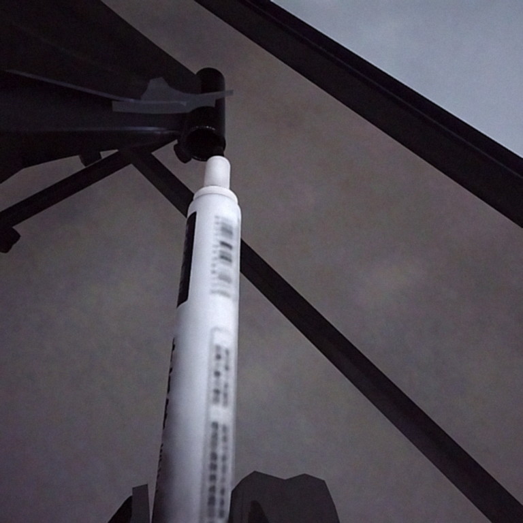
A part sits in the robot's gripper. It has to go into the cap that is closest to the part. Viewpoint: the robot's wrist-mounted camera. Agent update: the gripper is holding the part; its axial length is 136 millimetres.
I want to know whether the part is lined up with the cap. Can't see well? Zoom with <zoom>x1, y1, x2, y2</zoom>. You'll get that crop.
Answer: <zoom>150, 90, 270, 210</zoom>
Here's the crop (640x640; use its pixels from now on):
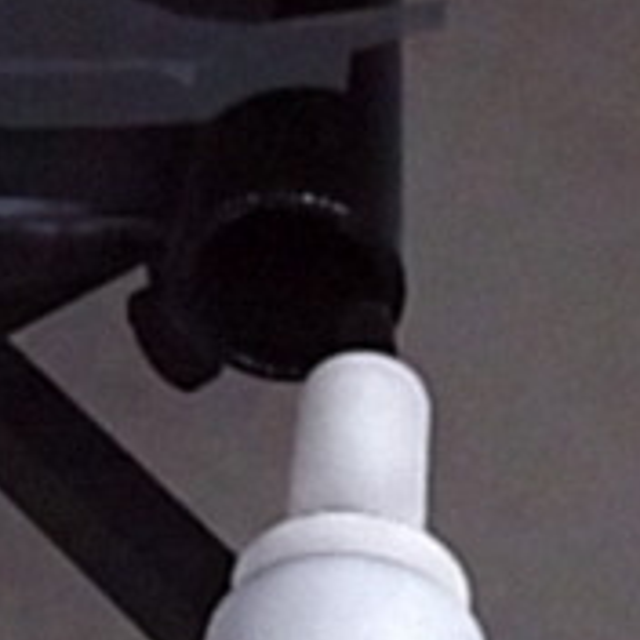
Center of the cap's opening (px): [286, 292]
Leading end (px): [370, 308]
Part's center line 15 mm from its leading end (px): [357, 490]
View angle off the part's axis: 42°
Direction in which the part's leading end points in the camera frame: [0.00, -0.81, 0.58]
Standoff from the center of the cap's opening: 3.0 mm
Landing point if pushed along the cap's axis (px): [372, 276]

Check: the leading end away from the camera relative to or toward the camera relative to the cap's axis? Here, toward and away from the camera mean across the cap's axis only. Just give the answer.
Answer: Toward

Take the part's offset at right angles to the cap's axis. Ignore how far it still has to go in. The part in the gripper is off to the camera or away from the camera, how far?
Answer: To the camera, 1.9 mm.

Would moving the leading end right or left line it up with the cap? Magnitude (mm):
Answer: 5.0 mm left

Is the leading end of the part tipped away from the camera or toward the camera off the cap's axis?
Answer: Toward
